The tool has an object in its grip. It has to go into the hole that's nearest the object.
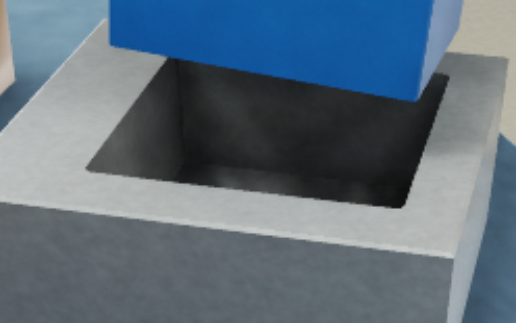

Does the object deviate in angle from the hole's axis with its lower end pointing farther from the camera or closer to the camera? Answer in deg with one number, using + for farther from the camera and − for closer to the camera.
-6.1

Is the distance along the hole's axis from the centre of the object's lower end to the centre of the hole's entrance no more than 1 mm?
No
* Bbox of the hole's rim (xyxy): [80, 46, 450, 209]

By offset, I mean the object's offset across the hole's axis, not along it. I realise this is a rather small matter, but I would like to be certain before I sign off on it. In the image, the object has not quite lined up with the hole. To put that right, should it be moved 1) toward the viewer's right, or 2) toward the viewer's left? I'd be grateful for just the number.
2

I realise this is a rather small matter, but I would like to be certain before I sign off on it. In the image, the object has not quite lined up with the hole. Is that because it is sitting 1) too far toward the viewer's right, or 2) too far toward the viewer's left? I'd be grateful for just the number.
1

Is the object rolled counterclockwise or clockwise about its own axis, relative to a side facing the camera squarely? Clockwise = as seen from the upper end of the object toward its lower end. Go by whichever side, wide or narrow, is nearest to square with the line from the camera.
Clockwise
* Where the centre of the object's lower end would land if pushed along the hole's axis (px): (295, 79)
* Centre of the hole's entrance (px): (277, 119)
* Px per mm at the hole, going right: 4.7
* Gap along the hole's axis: 9.1 mm
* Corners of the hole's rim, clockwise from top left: (176, 46), (450, 74), (403, 209), (80, 171)

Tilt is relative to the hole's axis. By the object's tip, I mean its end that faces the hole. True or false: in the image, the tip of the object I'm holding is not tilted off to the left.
False

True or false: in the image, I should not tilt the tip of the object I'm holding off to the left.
True

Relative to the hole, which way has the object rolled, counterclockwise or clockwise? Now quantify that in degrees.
Clockwise, 1.0°

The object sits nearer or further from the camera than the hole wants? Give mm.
Further, 20.8 mm.

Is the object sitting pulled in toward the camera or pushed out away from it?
Pushed out away from the camera, 20.8 mm.
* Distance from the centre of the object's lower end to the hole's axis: 21.2 mm
